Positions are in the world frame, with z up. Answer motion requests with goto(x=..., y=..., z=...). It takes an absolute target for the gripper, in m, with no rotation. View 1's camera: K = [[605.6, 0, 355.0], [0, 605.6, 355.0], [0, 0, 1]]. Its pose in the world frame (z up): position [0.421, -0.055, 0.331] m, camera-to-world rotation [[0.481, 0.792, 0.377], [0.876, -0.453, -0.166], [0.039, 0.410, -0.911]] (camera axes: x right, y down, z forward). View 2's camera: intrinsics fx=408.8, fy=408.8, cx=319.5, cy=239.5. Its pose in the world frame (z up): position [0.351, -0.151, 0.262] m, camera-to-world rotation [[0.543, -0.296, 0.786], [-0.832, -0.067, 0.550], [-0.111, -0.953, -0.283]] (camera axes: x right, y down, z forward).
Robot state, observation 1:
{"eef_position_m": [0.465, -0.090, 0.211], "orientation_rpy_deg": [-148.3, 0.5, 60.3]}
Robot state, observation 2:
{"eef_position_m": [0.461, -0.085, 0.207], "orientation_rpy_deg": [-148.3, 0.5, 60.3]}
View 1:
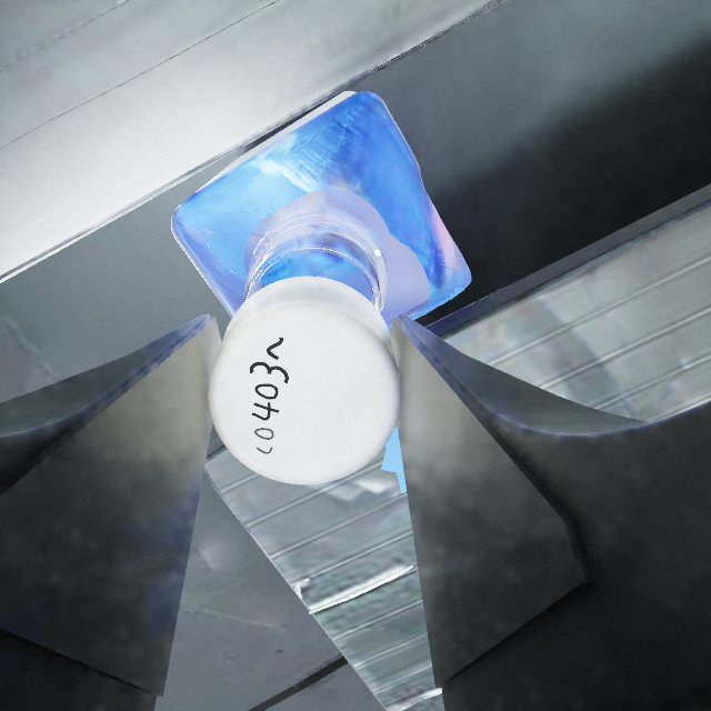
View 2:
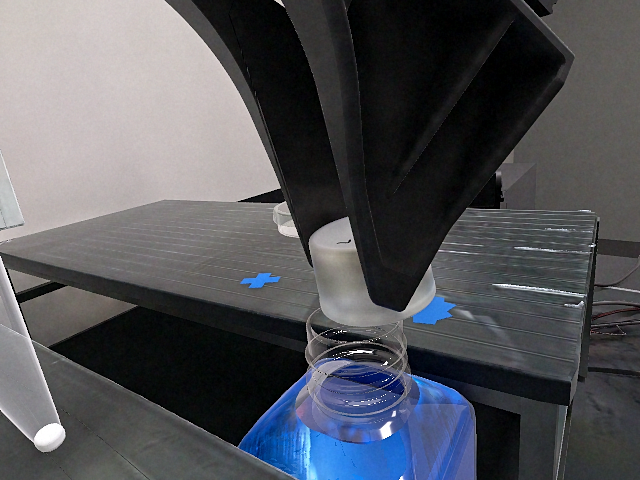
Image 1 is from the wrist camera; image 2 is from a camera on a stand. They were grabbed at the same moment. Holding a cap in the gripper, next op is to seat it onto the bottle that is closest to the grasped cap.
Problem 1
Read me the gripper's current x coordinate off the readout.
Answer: 0.461
